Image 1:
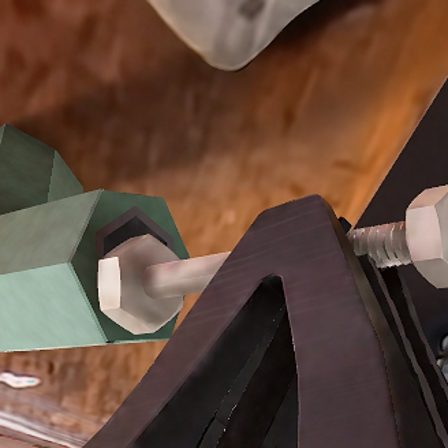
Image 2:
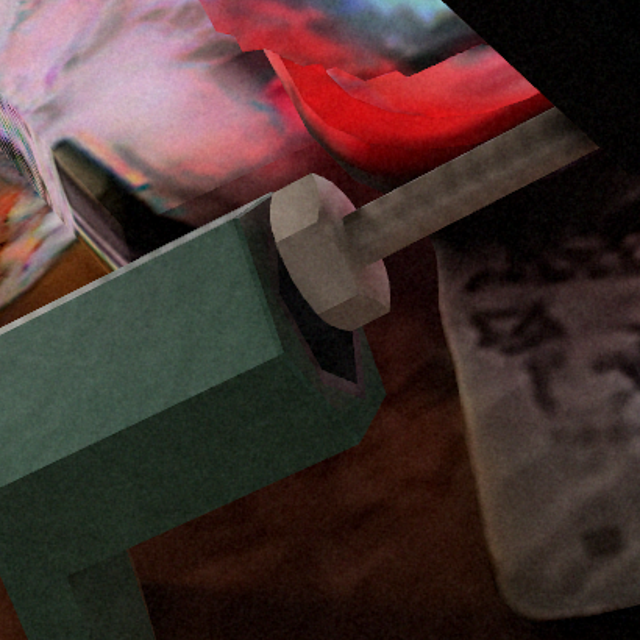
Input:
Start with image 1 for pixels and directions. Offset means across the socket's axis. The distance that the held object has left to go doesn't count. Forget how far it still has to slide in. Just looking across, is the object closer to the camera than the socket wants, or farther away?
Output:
closer
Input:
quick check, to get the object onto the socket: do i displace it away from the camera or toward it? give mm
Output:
away from the camera, 4.3 mm
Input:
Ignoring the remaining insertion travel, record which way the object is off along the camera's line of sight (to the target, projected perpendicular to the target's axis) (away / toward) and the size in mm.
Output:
Toward, 4.3 mm
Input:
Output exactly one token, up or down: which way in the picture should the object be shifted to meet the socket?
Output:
up
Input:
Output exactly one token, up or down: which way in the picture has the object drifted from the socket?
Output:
down
